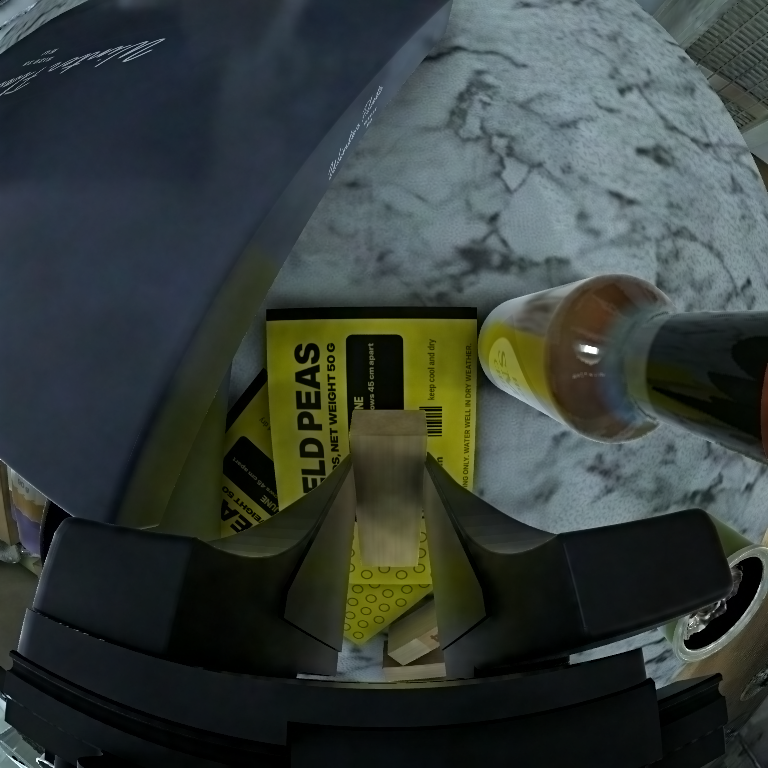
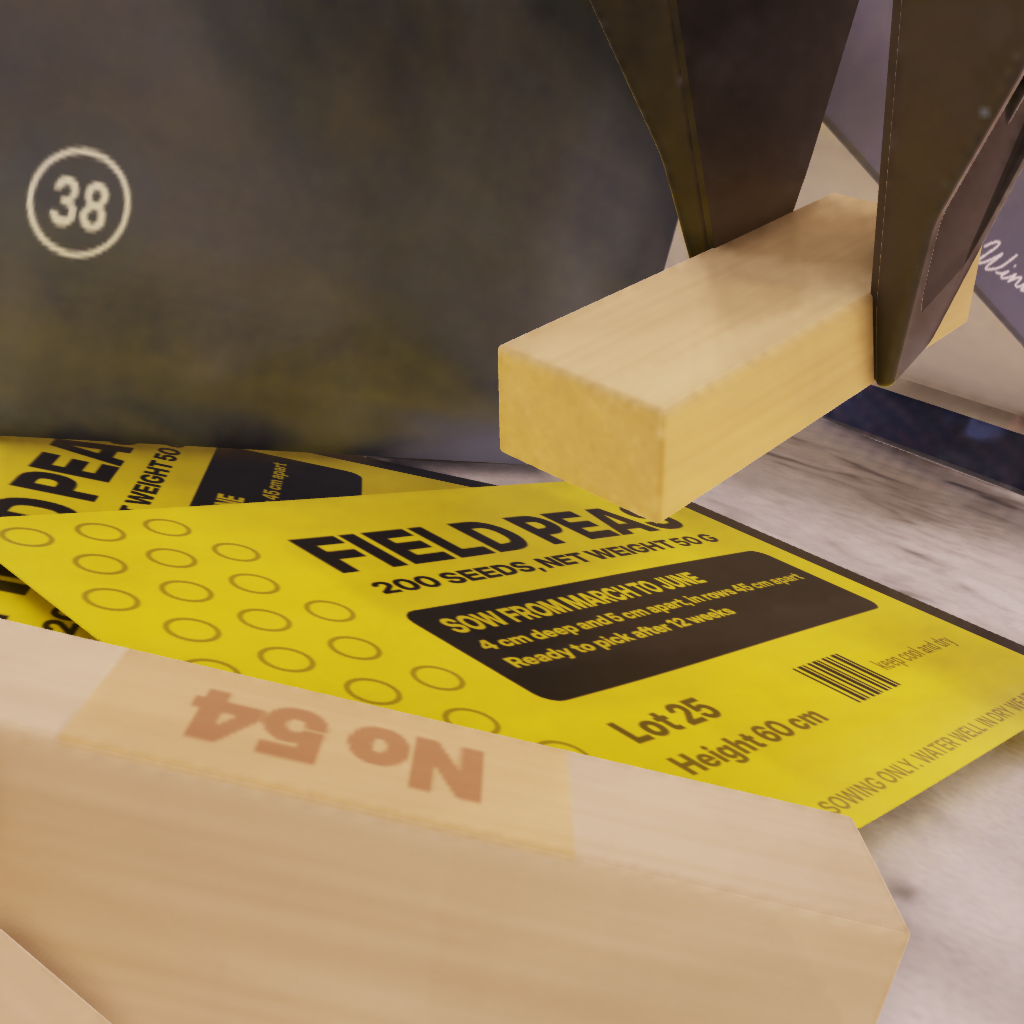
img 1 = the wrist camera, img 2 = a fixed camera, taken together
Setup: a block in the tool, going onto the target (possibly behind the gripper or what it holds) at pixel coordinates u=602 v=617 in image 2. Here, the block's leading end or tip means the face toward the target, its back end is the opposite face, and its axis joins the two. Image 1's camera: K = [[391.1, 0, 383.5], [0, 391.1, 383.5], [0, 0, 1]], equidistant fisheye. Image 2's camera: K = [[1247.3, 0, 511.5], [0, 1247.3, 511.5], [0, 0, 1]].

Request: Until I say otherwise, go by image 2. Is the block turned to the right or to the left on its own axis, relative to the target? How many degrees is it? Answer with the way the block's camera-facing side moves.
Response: Left, 0.8°
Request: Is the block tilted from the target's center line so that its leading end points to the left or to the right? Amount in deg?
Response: Right, 10.7°
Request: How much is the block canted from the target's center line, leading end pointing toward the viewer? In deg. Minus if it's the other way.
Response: -19.8
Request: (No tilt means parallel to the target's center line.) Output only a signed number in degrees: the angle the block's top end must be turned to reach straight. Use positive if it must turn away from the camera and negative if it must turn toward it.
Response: 19.8
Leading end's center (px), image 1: x=389, y=486
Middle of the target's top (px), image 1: x=372, y=466
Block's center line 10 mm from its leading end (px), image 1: x=389, y=504
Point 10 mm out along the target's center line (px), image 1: x=370, y=473
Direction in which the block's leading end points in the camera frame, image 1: [0.02, -0.50, 0.87]
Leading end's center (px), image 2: x=754, y=381
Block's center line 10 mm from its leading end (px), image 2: x=761, y=314
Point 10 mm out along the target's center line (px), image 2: x=621, y=554
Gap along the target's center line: 39 mm
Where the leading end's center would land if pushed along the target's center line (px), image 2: x=675, y=639
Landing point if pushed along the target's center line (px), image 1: x=391, y=456
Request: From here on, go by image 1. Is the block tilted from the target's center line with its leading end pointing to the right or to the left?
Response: Left
